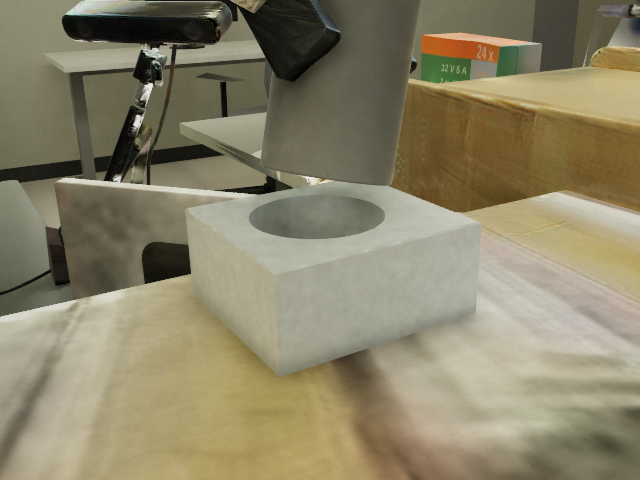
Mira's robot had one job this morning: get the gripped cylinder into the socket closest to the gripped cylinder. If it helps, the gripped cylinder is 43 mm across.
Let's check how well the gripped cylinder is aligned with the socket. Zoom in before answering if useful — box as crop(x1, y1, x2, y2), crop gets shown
crop(80, 0, 470, 390)
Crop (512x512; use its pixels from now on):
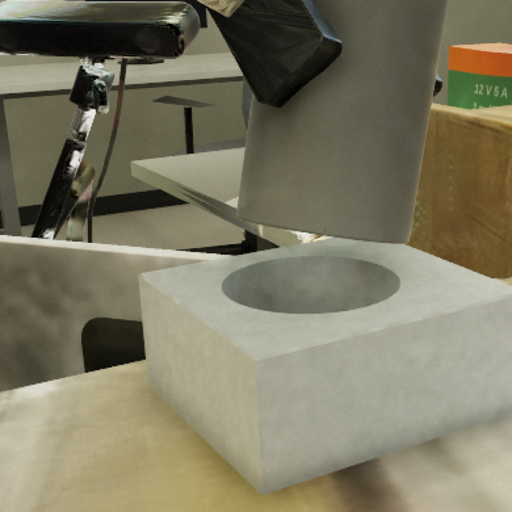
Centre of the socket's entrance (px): (310, 282)
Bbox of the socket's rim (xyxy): [221, 256, 399, 313]
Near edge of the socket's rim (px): (310, 314)
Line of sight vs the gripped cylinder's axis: 87°
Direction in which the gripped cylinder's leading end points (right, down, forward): [-0.15, 0.98, 0.15]
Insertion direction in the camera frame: [0.02, 0.93, 0.35]
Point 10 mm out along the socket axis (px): (310, 243)
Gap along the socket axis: 11.4 mm
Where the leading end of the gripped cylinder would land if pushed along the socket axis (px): (323, 274)
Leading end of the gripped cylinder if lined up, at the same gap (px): (309, 237)
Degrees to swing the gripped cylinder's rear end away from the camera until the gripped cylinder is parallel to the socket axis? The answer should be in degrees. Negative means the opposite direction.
-12
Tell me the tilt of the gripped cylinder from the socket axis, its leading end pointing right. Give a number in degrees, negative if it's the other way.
-10
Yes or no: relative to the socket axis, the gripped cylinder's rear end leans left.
No
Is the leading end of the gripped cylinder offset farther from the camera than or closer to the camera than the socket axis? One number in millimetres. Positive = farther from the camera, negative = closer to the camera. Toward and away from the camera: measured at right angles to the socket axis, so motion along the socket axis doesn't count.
6.1
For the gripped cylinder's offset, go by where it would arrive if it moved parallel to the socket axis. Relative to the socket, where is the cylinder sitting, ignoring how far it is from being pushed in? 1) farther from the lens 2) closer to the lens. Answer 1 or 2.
1
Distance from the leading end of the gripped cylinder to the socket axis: 6.8 mm
